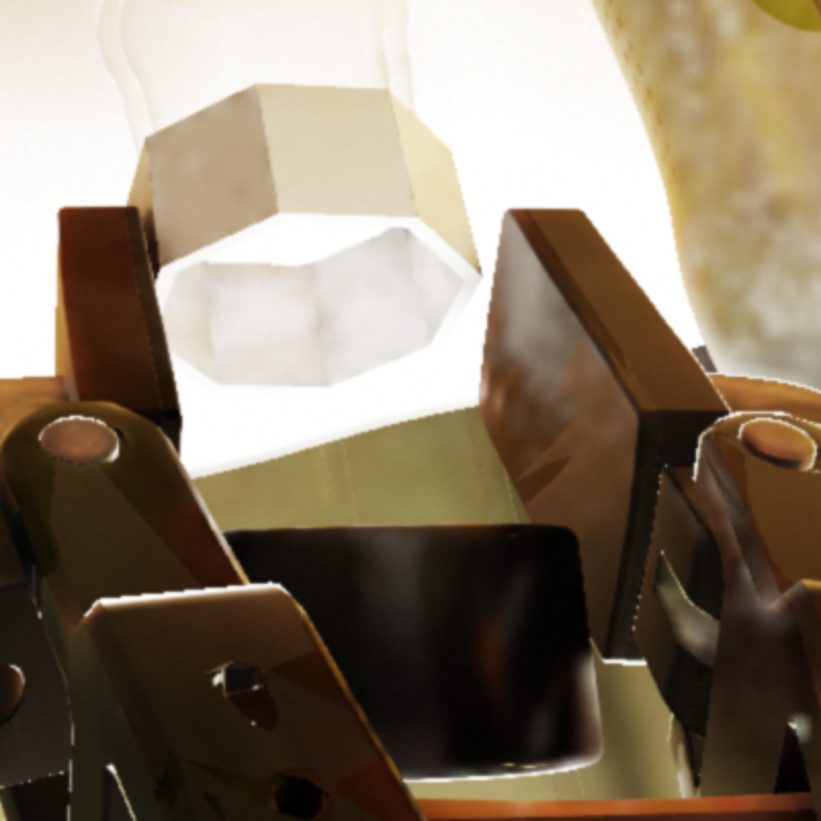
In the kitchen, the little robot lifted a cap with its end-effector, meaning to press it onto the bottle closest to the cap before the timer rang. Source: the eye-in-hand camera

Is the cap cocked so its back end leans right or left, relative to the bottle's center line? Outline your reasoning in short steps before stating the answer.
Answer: Leading end at [350, 531]
10 mm back along its center line: [359, 663]
If it were straight, that would be at [372, 652]
The difference has a component of 14.6 px left
At about 13.07 px/mm, that's 14.6 / 13.07 = 1.1 mm
Its back end leans asin(1.1 / 10) = 6° that way, so its leading end points right
So: left
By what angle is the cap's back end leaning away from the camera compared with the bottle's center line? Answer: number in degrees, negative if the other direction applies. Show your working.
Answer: If it were straight, the cap would be seen about 65° from end-on
It's seen about 88° from end-on
Its back end leans 88 - 65 = 23° away from the camera, so its leading end points towards the camera
So: 23
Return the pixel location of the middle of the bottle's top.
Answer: [308, 309]
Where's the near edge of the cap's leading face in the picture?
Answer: [336, 523]
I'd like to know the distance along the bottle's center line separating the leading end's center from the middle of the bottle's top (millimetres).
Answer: 20.8
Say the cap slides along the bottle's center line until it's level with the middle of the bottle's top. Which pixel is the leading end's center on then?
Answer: [310, 309]
